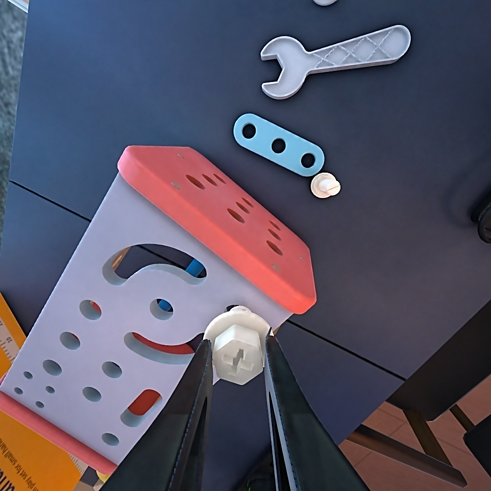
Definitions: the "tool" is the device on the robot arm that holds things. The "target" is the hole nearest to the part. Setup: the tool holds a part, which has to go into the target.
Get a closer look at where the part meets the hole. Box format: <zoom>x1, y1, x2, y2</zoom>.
<zoom>170, 280, 290, 400</zoom>
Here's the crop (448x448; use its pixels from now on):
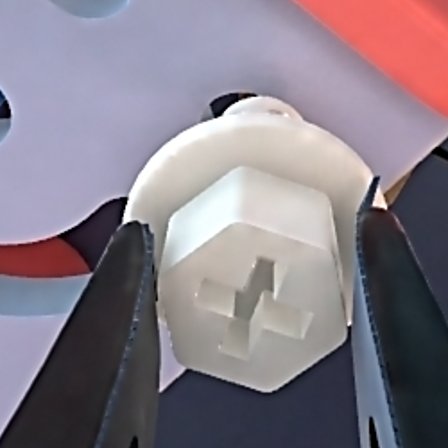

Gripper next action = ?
Swing the part's back end 6° left and 7° to the far side, pivoting on its leading end. Move the part 2 mm left and 5 mm to the far side. Then push it straight in.
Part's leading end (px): (259, 131)
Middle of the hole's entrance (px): (244, 135)
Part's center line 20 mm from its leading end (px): (254, 210)
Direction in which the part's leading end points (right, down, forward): [0.00, -0.21, 0.98]
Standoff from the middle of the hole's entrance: 4 mm
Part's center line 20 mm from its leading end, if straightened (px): (235, 221)
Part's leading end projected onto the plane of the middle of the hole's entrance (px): (263, 114)
